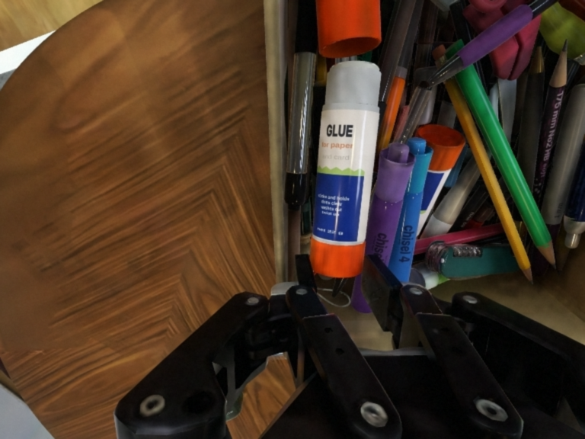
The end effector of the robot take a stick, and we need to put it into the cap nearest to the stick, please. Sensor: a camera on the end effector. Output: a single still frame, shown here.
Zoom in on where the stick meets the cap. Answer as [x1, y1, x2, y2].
[220, 0, 520, 300]
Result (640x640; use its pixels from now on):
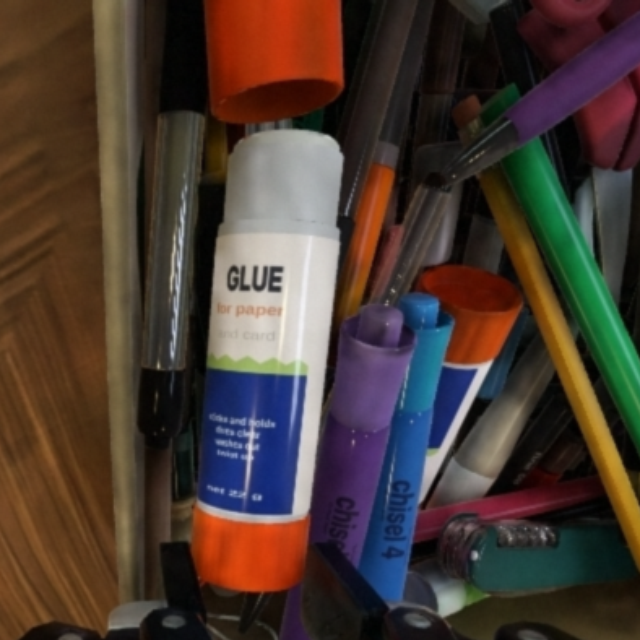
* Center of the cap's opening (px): x=276, y=102
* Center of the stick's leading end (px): x=286, y=144
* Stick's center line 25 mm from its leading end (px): x=276, y=265
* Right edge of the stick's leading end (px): x=340, y=143
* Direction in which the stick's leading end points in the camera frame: [0.05, -0.98, -0.17]
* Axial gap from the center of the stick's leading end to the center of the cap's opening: 0.85 cm
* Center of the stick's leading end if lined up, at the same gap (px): x=279, y=145
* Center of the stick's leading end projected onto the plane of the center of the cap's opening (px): x=283, y=100
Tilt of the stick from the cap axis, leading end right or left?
Right
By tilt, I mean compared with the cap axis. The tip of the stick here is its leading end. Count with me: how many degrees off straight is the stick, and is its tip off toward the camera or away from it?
2.8 degrees, away from the camera.
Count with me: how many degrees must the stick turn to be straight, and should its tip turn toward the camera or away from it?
2.8 degrees, toward the camera.
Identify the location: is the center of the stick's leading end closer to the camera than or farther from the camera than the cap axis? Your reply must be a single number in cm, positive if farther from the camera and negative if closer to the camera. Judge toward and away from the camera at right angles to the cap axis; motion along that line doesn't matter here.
-0.02
